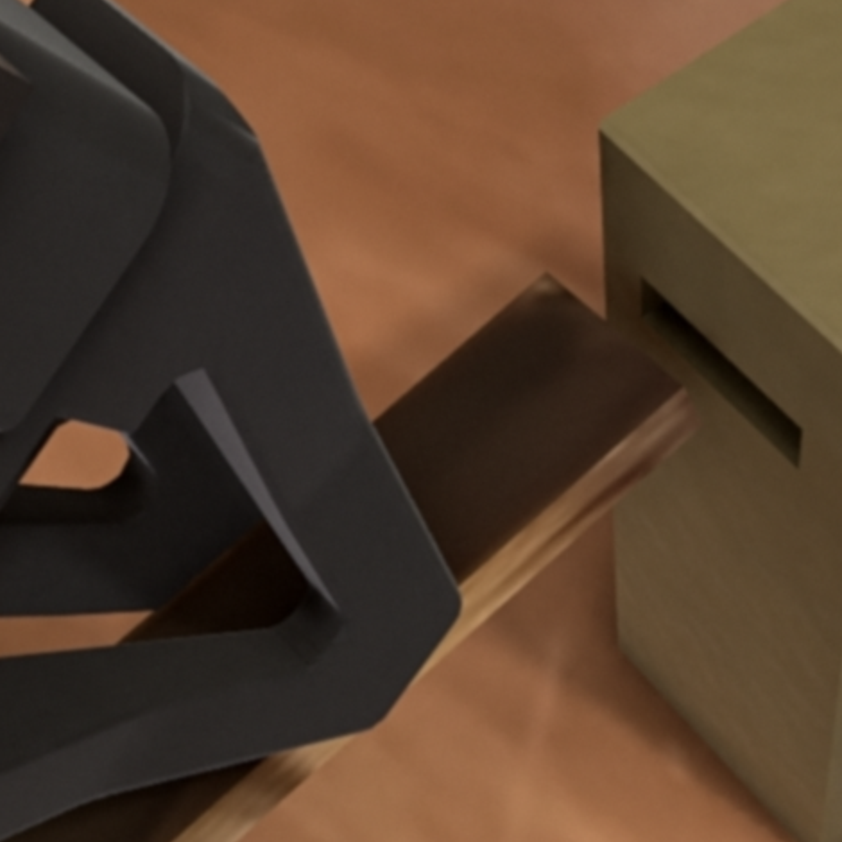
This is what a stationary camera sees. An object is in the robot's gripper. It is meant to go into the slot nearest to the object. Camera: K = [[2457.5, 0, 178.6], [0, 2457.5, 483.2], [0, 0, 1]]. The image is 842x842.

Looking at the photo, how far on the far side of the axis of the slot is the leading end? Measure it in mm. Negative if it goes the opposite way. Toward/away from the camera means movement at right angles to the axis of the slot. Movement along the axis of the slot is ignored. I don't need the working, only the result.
3

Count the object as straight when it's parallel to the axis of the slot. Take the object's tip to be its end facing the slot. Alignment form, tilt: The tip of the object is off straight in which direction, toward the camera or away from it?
The tip is off straight by 8° toward the camera.

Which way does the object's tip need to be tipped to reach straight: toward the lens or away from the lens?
Away from the lens, by 8°.

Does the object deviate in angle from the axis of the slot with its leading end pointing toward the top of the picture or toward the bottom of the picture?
Up

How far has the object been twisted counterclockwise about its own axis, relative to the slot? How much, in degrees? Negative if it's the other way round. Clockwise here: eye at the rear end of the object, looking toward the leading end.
12

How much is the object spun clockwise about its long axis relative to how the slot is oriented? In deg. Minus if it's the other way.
-12
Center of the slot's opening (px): (718, 371)
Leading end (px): (625, 344)
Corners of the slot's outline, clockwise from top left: (640, 274), (802, 429), (799, 470), (641, 317)
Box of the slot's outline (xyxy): [640, 274, 802, 470]
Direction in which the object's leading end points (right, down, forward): [0.76, -0.65, 0.04]
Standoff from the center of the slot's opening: 5 mm
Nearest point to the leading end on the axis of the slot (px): (677, 398)
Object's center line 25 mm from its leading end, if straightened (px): (402, 493)
